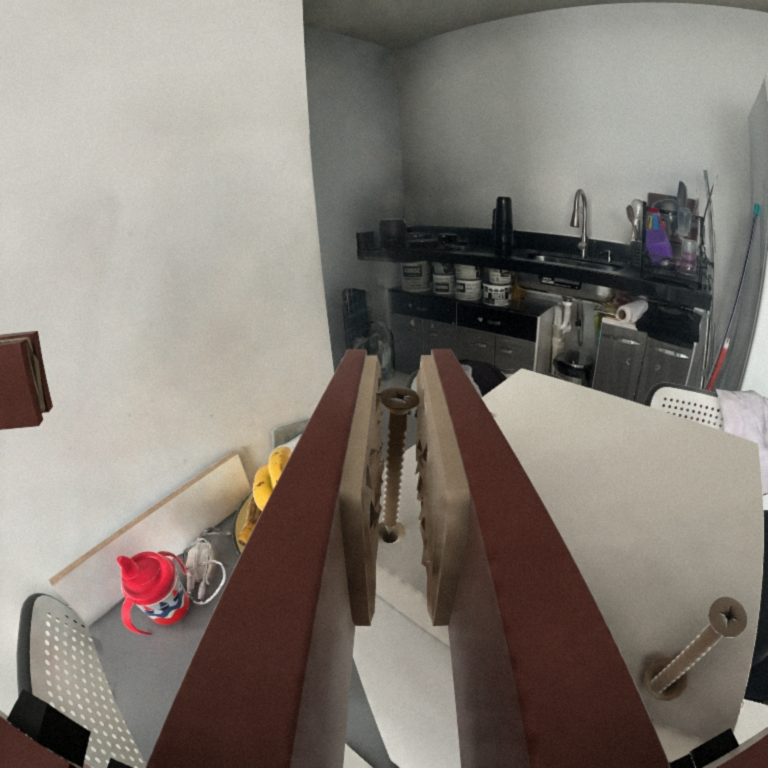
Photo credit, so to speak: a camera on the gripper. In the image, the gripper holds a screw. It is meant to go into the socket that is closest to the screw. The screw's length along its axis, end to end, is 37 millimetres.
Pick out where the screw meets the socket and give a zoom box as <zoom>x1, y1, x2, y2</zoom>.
<zoom>300, 410, 470, 580</zoom>
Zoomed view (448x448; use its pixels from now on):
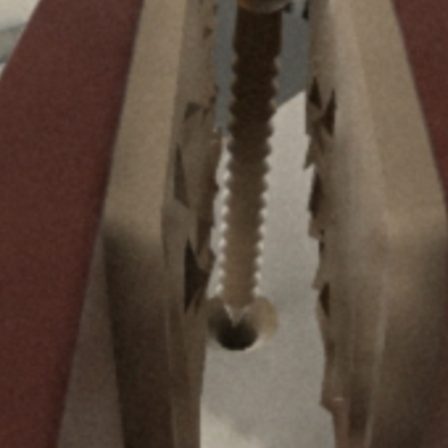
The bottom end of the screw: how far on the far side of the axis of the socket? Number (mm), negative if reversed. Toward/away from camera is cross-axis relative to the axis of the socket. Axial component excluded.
-2
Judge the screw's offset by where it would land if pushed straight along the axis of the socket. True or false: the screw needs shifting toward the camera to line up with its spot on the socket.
False
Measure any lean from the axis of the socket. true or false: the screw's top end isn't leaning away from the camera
true
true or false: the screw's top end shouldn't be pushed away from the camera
false
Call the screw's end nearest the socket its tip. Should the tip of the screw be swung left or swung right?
It should be swung right.
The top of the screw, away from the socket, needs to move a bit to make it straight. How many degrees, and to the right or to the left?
6° to the left
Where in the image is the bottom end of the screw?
(234, 327)
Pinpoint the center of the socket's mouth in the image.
(235, 321)
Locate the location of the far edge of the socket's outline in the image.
(233, 295)
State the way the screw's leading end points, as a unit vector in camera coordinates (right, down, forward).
[-0.04, 0.88, 0.46]
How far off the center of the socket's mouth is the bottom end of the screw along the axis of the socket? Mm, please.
1 mm
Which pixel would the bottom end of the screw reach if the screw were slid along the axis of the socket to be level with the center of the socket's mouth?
(235, 336)
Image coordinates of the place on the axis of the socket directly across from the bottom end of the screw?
(235, 312)
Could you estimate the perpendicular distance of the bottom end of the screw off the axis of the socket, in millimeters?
2
